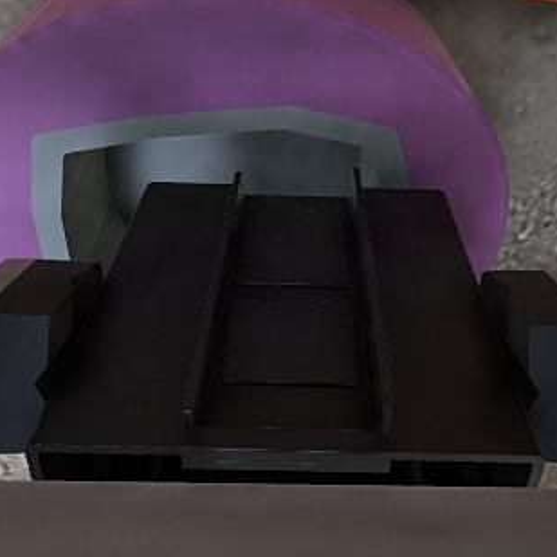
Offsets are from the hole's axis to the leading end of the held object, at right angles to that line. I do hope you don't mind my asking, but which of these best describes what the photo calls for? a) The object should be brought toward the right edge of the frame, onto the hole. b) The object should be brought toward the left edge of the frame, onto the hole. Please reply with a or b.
b
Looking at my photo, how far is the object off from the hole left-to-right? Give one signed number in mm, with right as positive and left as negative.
+16.1 mm
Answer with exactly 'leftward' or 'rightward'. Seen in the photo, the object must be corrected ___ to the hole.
leftward
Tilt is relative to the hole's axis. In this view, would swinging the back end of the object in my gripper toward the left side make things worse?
Yes
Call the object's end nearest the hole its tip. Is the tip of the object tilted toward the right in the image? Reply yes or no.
yes
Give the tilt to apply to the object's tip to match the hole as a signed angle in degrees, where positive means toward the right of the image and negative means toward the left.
-4.4°
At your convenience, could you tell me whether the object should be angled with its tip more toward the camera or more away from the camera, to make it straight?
Toward
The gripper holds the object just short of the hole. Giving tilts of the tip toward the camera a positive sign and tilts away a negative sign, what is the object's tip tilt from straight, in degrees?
-6.9°
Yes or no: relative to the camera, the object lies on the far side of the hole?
Yes
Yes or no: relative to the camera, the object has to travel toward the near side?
Yes
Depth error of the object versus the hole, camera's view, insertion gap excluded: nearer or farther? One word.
farther
